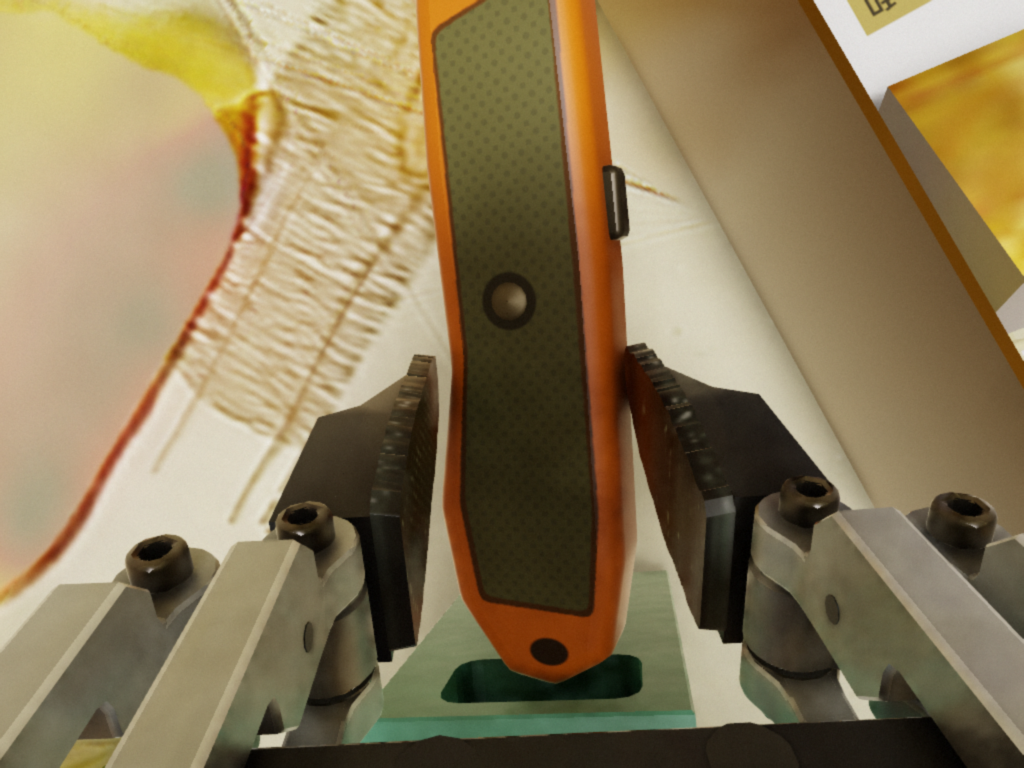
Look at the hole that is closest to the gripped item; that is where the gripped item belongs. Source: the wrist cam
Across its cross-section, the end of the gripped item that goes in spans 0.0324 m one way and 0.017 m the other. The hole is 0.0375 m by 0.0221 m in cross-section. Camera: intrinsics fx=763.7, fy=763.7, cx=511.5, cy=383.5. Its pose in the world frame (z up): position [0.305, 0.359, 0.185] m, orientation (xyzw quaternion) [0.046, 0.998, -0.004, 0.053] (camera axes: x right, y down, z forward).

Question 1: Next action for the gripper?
Swing the gripped item's rear end 9° farther from the camera, pivoting on its leading end. Twist it 13° counterclockwise, as seen from its rear end. Shift the gripped item 2.4 mm left. Then slide it straight in.

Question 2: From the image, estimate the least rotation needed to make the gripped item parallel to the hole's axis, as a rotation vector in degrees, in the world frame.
[9, 0, 1]

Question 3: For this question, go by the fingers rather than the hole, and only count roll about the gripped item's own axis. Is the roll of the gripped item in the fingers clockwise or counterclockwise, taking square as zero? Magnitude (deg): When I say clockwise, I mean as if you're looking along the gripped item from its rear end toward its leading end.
22° clockwise

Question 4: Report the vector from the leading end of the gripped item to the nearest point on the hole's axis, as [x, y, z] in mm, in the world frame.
[2.5, 0.0, -1.3]

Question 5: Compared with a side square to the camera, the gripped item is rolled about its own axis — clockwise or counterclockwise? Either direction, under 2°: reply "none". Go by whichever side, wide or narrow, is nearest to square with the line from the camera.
clockwise
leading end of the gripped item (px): [555, 666]
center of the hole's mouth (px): [543, 677]
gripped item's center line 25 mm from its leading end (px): [544, 540]
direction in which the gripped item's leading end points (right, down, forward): [0.08, 0.99, 0.15]
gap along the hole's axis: 2.4 mm
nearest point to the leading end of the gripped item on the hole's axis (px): [542, 665]
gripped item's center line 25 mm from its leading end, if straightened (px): [542, 535]
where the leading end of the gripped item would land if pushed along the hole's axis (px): [556, 679]
